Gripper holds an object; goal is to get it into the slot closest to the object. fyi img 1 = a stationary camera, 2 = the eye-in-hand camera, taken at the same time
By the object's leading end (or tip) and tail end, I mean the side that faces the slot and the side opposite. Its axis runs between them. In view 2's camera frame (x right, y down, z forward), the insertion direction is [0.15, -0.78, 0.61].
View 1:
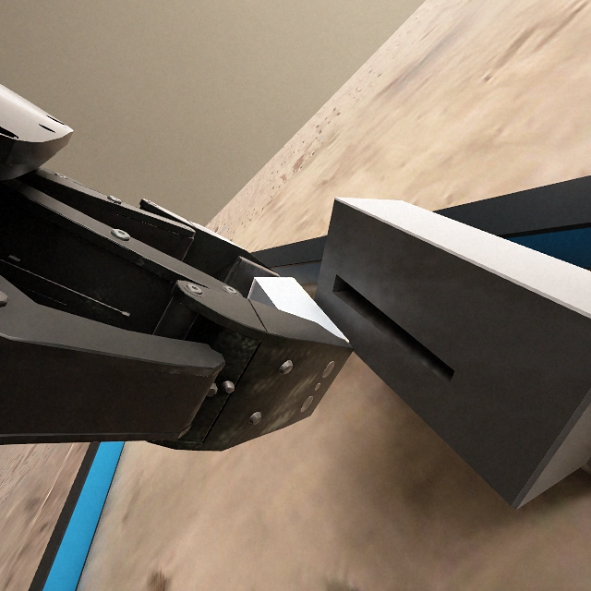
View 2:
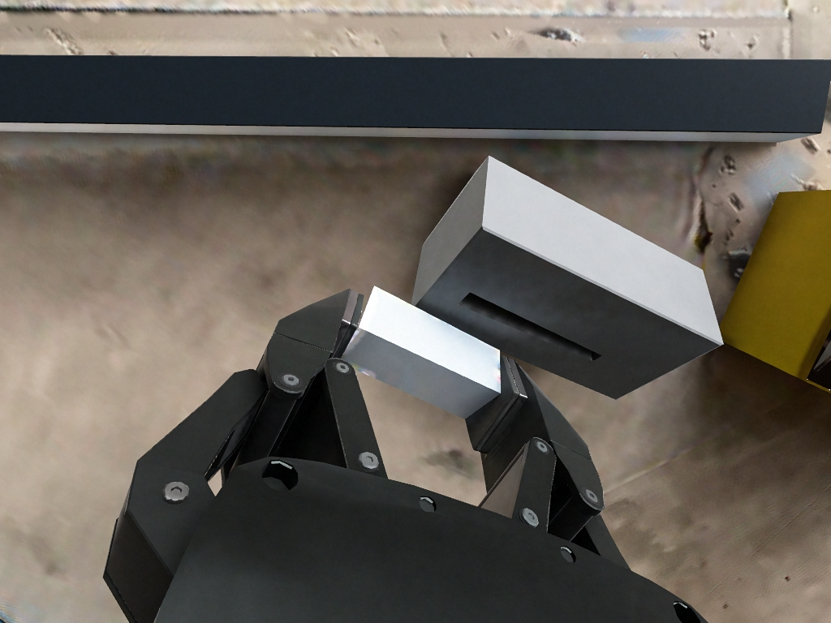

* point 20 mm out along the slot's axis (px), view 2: (534, 381)
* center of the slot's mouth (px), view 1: (382, 319)
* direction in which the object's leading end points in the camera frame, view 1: [0.88, 0.07, 0.48]
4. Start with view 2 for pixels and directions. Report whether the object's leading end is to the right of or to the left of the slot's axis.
left
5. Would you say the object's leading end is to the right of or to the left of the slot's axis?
left
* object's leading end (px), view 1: (317, 306)
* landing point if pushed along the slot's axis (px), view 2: (439, 312)
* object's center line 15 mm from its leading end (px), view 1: (282, 303)
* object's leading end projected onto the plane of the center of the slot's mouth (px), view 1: (324, 305)
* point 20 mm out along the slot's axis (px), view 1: (328, 328)
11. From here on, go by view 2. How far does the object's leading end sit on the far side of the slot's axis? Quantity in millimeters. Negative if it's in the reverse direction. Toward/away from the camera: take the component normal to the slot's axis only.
-4.9
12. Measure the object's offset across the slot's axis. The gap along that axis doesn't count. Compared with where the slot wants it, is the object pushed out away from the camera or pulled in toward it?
Pulled in
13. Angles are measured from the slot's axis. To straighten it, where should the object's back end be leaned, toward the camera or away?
It should be leaned away from the camera.
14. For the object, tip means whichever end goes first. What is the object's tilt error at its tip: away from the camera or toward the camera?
The tip is off by 9° away from the camera.
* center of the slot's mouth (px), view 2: (534, 328)
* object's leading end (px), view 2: (438, 319)
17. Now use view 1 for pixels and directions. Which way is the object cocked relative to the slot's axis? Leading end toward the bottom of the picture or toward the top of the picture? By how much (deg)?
down, 9 deg
